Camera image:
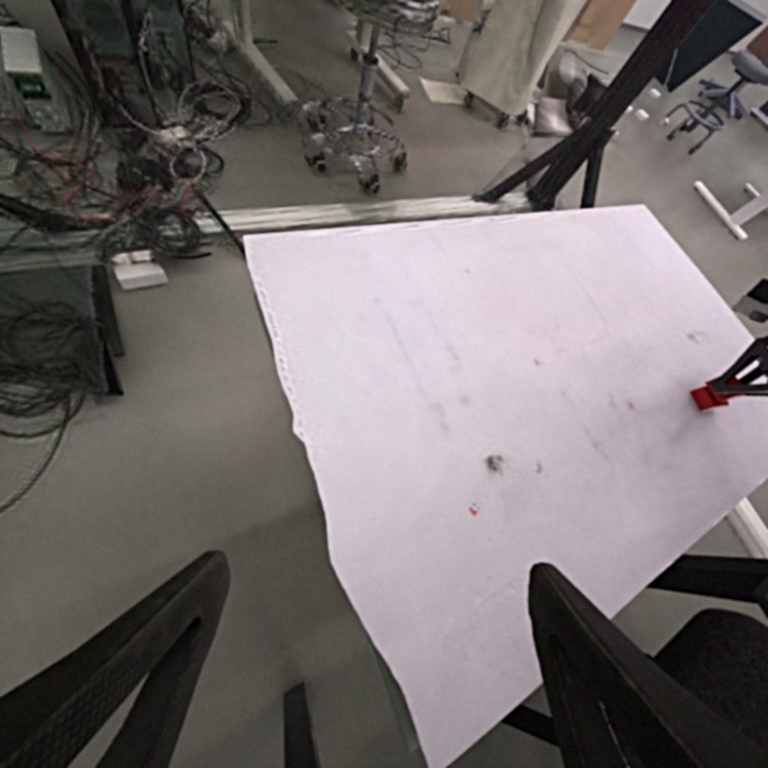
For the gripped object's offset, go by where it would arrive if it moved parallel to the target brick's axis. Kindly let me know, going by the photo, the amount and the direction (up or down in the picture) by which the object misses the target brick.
Up, 5 mm
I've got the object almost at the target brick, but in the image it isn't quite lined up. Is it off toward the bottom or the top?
top
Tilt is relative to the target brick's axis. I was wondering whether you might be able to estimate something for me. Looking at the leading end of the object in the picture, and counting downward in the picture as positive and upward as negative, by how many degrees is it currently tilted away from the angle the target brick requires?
+4.4°
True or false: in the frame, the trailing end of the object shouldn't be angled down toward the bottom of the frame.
False
